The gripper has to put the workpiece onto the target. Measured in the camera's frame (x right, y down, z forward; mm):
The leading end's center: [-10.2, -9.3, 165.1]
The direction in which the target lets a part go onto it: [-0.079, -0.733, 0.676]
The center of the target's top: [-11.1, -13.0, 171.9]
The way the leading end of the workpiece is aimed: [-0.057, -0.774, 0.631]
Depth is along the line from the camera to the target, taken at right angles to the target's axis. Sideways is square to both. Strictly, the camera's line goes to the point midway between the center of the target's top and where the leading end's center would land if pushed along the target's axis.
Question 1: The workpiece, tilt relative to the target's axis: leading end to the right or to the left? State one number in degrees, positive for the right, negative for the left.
1

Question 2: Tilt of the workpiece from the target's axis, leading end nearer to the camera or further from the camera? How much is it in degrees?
Nearer, 4 degrees

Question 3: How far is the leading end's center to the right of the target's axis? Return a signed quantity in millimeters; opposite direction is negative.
0.3

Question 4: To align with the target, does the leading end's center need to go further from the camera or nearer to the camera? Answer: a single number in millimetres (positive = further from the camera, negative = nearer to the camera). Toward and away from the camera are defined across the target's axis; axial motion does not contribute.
2.5
